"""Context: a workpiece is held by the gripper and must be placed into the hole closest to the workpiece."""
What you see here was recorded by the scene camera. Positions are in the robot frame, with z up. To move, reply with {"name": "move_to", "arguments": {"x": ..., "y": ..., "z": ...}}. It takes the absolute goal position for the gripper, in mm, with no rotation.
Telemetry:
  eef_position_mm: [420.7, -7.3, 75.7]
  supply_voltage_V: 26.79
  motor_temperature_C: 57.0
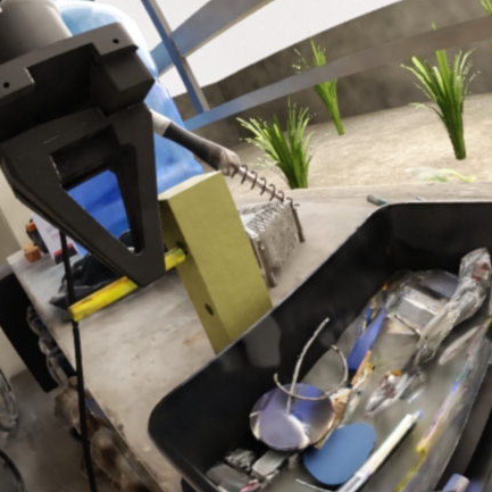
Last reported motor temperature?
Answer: 57.0 C
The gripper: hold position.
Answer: {"name": "move_to", "arguments": {"x": 420.7, "y": -7.3, "z": 75.7}}
